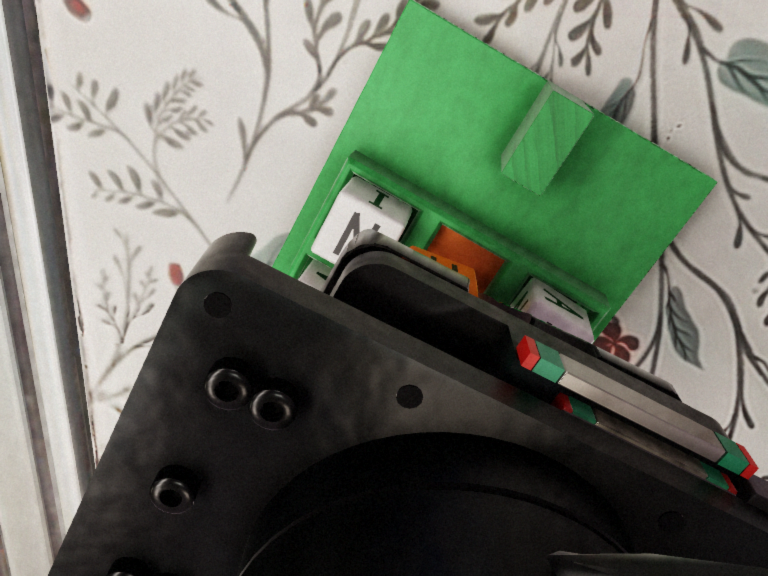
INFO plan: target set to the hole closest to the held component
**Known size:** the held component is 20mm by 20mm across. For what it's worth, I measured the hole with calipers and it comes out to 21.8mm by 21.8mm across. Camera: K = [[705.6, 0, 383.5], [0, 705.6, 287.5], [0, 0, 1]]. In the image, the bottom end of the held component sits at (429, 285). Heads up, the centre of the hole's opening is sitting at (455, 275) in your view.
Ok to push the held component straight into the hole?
Not yet. Swing the held component's back end 6.4° left and 3.1° toward the camera, pivoting on its leading end. Twist it 6.7° clockwise, as seen from its back end. Move the held component 6.6 mm right and 1.7 mm toward the camera. Then slide it straight in.
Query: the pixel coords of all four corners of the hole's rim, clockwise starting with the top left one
(440, 222), (511, 262), (468, 325), (401, 287)
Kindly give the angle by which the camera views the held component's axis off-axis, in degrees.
25.6°
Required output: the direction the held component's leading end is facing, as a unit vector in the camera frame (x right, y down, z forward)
[0.05, -0.44, 0.90]
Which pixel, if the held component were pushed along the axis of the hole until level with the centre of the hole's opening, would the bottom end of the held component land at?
(432, 275)
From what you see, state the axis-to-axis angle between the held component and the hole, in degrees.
7.2°
